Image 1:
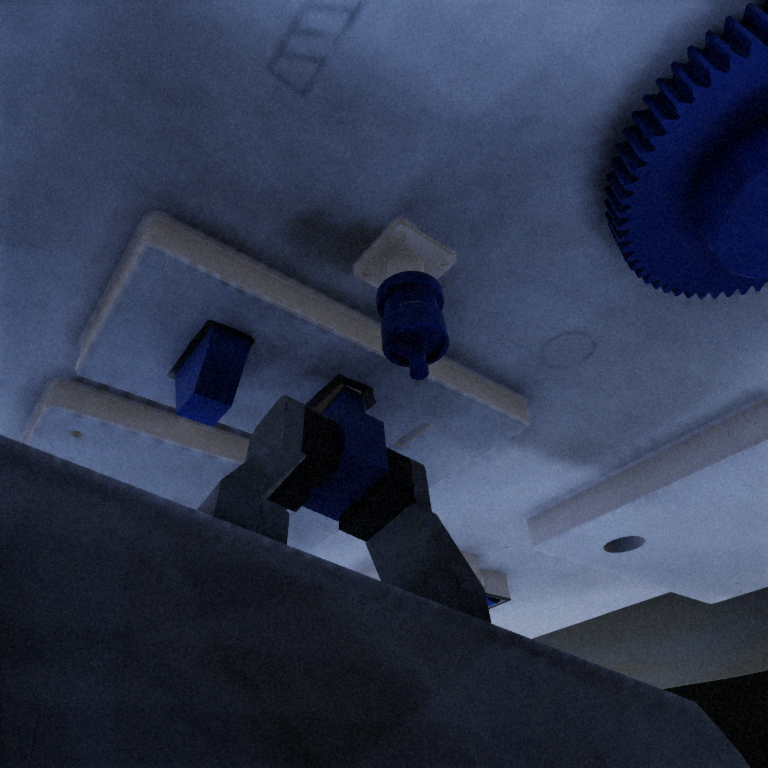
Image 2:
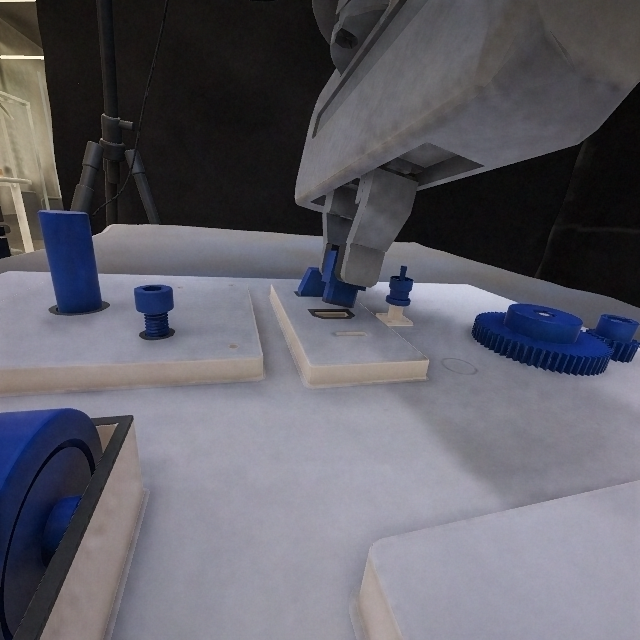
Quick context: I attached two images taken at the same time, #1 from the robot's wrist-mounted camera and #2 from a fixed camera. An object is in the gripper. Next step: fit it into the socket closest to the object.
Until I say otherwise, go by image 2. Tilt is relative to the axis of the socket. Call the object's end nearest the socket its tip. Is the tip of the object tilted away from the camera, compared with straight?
No
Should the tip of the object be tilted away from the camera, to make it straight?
Yes
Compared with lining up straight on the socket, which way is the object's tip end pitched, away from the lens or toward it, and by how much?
Toward the lens, 11°
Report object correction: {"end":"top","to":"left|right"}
{"end":"top","to":"left"}
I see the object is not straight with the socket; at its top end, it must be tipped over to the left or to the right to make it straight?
It must be tipped to the left.
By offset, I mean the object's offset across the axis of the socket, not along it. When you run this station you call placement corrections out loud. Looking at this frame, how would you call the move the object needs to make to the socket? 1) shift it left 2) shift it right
1
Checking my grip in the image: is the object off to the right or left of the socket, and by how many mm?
Right, 2.4 mm
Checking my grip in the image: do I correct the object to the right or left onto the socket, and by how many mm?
Left, 2.4 mm
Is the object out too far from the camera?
Yes
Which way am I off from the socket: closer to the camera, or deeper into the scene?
Deeper into the scene.
